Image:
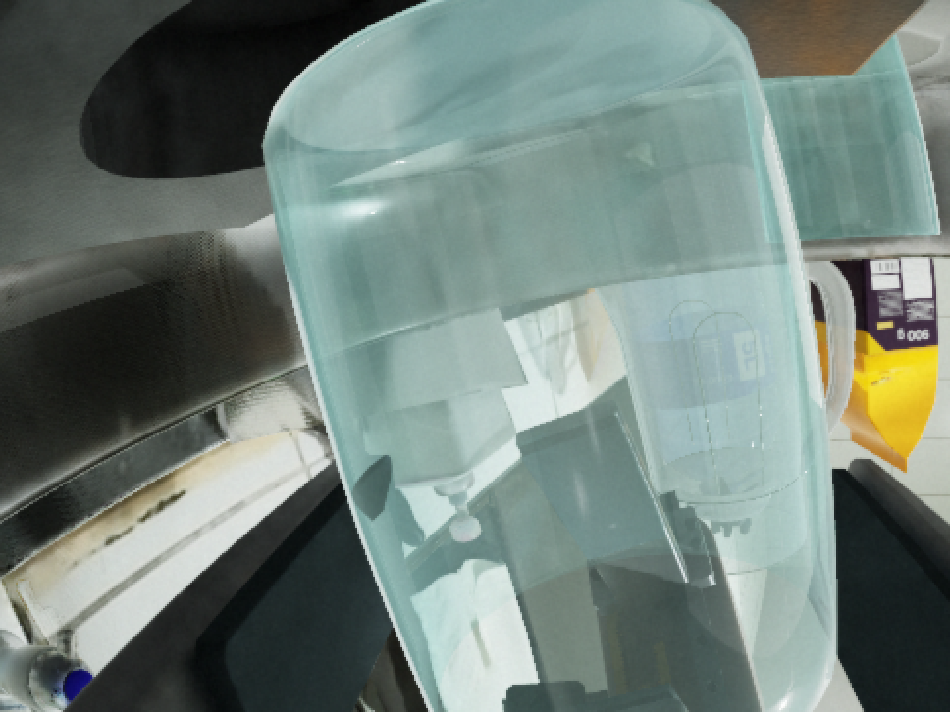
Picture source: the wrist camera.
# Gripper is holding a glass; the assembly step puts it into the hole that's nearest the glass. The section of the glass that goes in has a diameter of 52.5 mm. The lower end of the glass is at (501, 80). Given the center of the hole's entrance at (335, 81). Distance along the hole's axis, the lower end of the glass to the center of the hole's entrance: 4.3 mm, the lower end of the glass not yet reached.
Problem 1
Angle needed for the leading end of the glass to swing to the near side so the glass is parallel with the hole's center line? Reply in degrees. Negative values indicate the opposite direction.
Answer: 1
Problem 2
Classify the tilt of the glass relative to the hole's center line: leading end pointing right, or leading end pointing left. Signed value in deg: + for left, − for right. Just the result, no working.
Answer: 0
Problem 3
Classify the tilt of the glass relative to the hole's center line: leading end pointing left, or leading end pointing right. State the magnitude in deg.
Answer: 0°
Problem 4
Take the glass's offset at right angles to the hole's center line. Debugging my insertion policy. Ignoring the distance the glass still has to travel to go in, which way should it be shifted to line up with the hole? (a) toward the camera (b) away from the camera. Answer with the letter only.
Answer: a
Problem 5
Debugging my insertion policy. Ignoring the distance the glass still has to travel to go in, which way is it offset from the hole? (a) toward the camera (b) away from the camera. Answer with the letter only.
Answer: b
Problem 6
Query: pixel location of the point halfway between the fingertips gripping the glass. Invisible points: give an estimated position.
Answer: (610, 527)
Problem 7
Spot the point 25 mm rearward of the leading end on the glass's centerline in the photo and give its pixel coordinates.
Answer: (551, 292)
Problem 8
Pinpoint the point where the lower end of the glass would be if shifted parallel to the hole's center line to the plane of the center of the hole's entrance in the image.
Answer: (493, 47)
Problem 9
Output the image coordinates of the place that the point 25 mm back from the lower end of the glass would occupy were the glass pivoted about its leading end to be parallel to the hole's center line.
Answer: (549, 292)
